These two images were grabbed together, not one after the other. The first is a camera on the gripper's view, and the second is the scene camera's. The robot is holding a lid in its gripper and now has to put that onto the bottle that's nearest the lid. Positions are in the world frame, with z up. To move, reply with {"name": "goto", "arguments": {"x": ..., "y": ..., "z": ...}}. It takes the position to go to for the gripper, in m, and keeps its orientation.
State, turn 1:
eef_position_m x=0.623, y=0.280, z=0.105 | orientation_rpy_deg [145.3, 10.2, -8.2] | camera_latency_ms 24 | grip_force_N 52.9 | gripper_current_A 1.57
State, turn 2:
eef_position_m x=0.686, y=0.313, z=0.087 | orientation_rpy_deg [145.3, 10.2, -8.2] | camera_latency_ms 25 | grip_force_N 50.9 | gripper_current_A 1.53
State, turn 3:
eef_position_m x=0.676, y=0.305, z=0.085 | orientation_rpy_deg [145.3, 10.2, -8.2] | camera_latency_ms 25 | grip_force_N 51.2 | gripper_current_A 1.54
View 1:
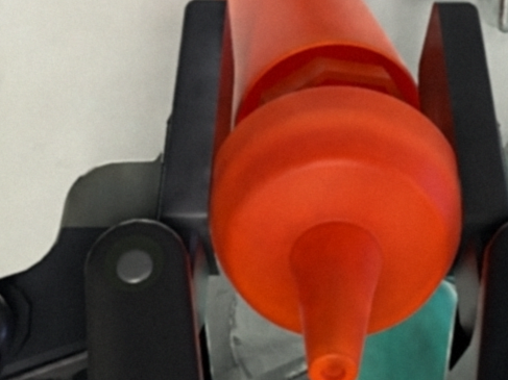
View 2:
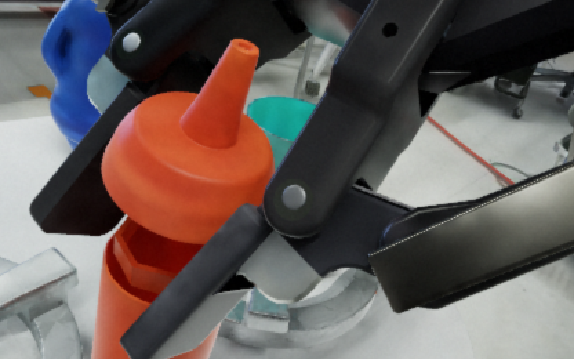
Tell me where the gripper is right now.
x=0.676, y=0.305, z=0.085
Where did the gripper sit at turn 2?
x=0.686, y=0.313, z=0.087
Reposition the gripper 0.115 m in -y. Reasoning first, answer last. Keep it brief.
Now at x=0.676, y=0.305, z=0.085
Move by x=0.000, y=-0.115, z=0.000
x: 0.676 + 0.000 = 0.676
y: 0.305 - 0.115 = 0.190
z: 0.085 + 0.000 = 0.085
So: {"name": "goto", "arguments": {"x": 0.676, "y": 0.190, "z": 0.085}}
